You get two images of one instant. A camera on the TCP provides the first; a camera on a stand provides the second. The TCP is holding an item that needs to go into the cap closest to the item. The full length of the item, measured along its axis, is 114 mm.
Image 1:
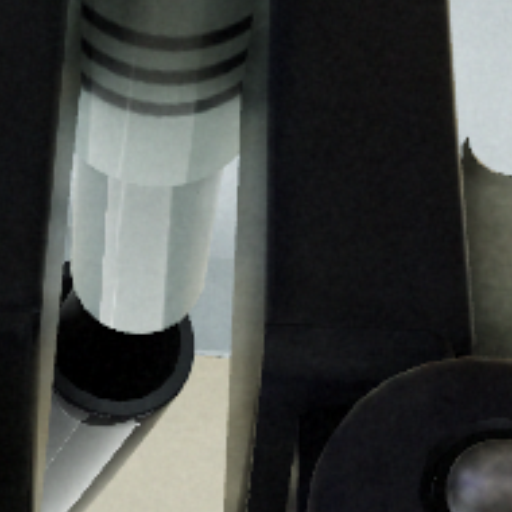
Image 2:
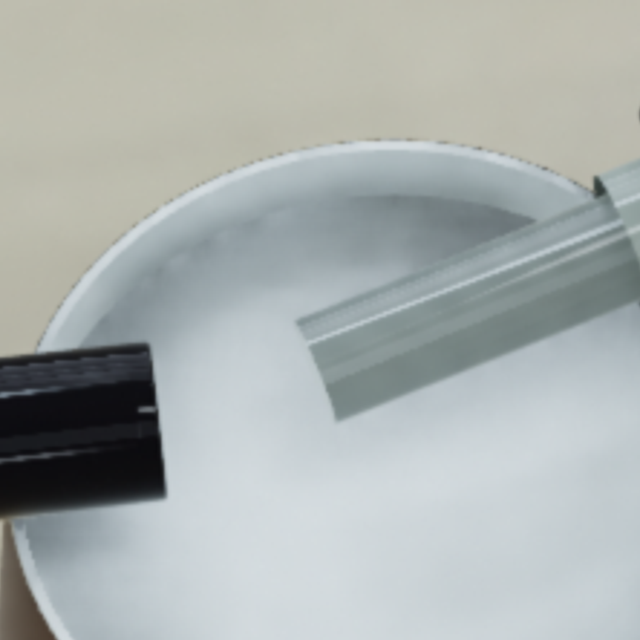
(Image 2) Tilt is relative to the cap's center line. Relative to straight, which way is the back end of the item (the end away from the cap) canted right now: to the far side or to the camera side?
Far side

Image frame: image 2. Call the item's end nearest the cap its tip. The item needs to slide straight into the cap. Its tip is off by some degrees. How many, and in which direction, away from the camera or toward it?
2 degrees, toward the camera.

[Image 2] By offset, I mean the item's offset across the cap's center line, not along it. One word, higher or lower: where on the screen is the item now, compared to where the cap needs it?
higher

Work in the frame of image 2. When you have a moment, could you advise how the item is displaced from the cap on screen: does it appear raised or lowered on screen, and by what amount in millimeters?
Raised, 2.4 mm

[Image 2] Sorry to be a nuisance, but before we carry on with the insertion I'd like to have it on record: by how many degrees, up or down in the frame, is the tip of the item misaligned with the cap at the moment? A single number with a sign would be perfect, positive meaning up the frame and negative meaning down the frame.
-15°
